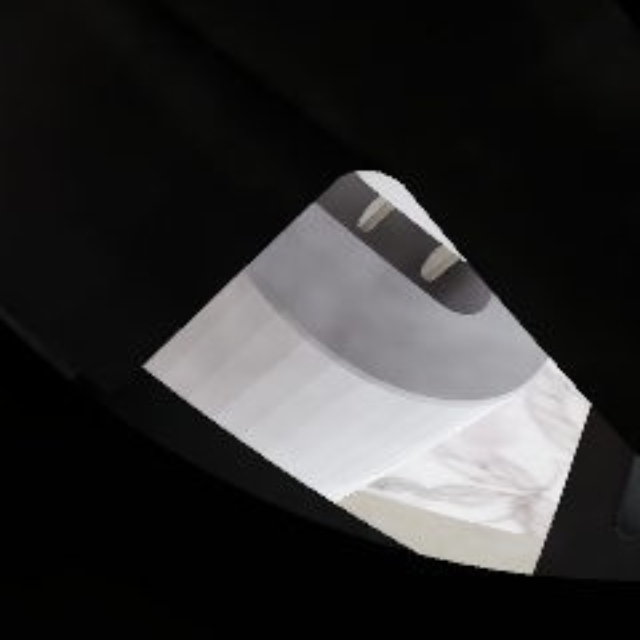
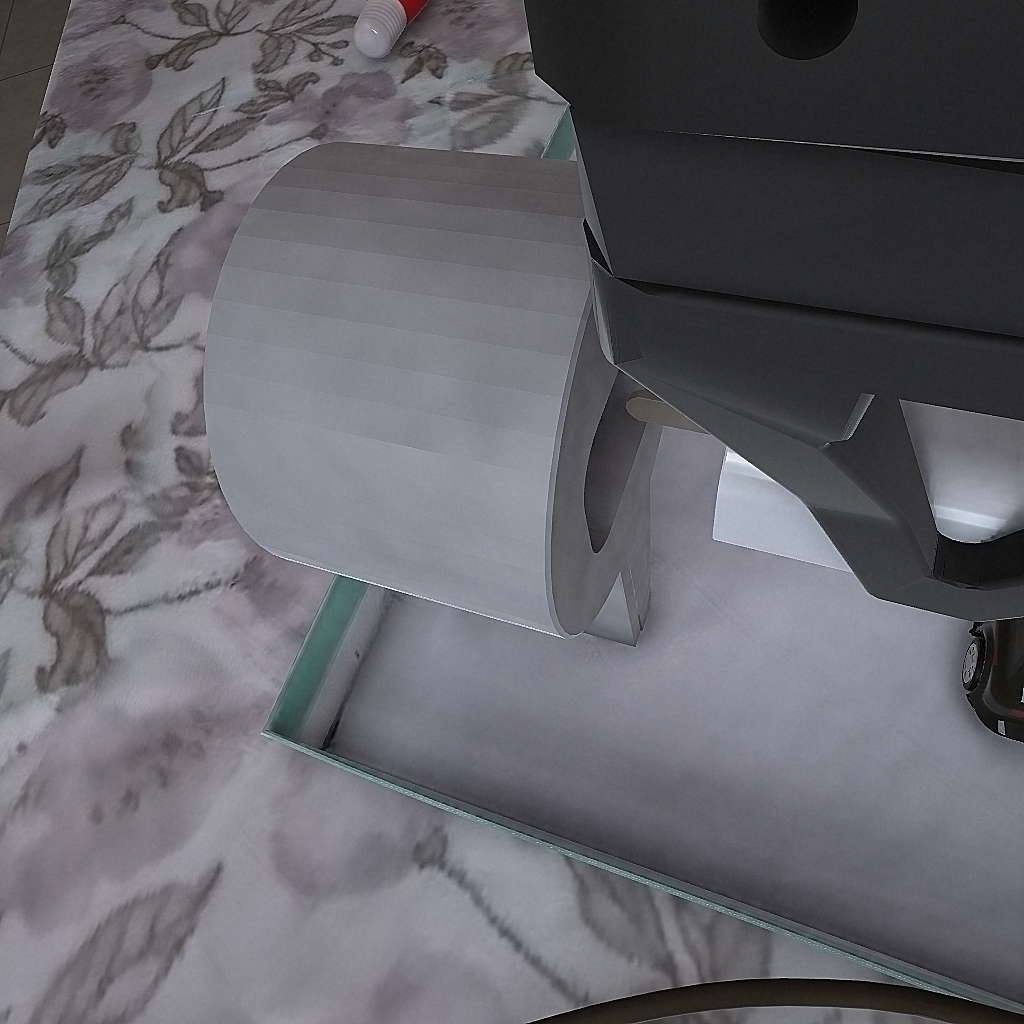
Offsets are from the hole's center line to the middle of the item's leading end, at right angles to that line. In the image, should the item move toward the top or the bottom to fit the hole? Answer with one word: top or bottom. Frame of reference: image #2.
bottom
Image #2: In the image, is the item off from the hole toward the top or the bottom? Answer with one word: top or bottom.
top
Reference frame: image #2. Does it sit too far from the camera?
No.
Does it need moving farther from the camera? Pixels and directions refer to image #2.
Yes.
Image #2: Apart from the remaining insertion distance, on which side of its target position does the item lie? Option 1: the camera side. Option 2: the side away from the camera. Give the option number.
1
